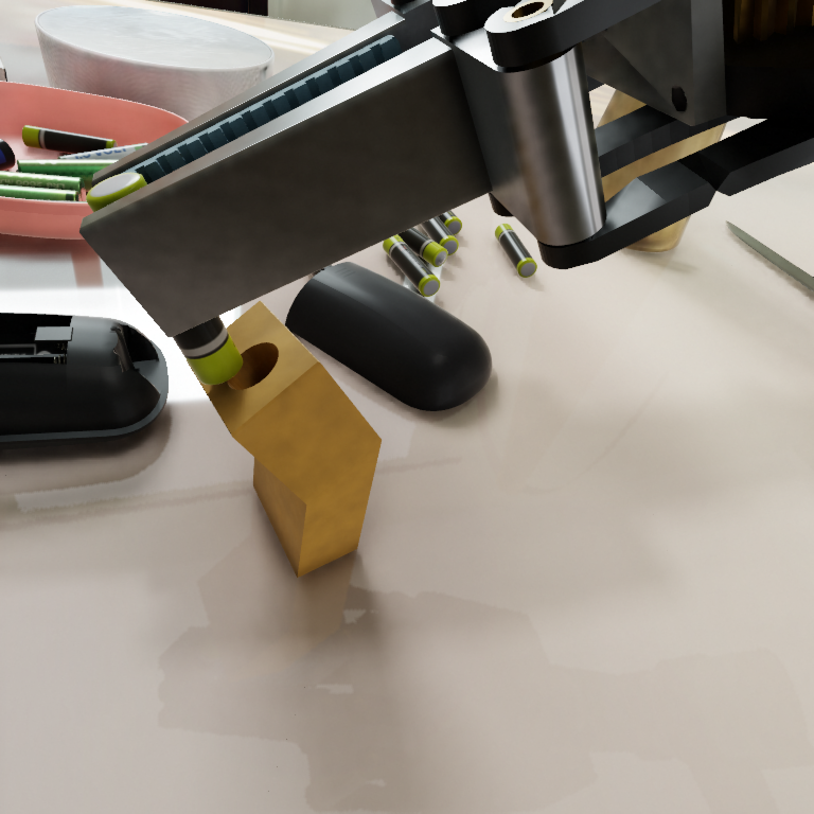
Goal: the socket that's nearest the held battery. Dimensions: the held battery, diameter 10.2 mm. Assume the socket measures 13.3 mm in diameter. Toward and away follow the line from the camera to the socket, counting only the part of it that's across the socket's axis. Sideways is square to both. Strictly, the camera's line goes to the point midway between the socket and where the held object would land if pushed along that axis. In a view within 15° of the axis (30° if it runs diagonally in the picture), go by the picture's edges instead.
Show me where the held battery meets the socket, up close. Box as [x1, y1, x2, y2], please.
[150, 290, 310, 450]
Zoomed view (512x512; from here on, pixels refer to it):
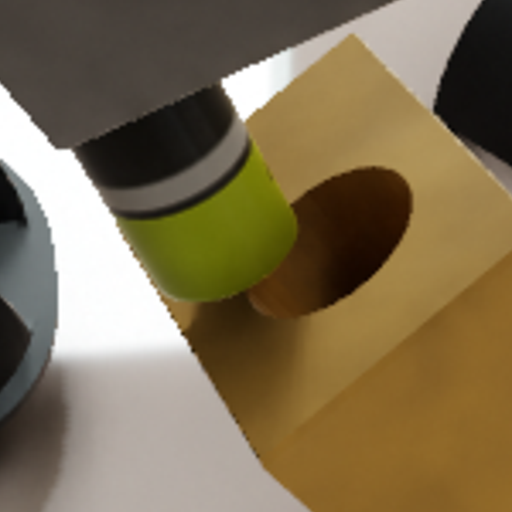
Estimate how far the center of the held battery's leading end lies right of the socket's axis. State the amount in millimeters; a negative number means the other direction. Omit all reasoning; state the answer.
-6
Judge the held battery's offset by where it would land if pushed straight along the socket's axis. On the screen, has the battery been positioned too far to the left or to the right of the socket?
It has been positioned too far to the left.
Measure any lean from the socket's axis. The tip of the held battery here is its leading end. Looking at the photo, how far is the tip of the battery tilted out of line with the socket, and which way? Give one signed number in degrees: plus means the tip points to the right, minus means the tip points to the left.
-12°
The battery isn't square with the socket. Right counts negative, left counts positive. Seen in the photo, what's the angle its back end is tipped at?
-12°
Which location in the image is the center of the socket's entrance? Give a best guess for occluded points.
(328, 240)
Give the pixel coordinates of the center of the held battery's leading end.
(235, 267)
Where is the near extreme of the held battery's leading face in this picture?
(264, 299)
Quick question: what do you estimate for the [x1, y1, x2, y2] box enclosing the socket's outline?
[246, 166, 412, 318]
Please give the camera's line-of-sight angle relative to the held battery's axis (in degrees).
56 degrees
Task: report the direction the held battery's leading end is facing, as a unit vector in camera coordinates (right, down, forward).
[0.23, 0.69, 0.69]
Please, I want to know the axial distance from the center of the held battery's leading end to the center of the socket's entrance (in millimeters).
1 mm
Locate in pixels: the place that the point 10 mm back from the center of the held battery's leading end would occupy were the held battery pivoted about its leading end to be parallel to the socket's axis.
(140, 171)
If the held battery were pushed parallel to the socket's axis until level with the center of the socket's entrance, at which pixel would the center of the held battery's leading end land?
(245, 276)
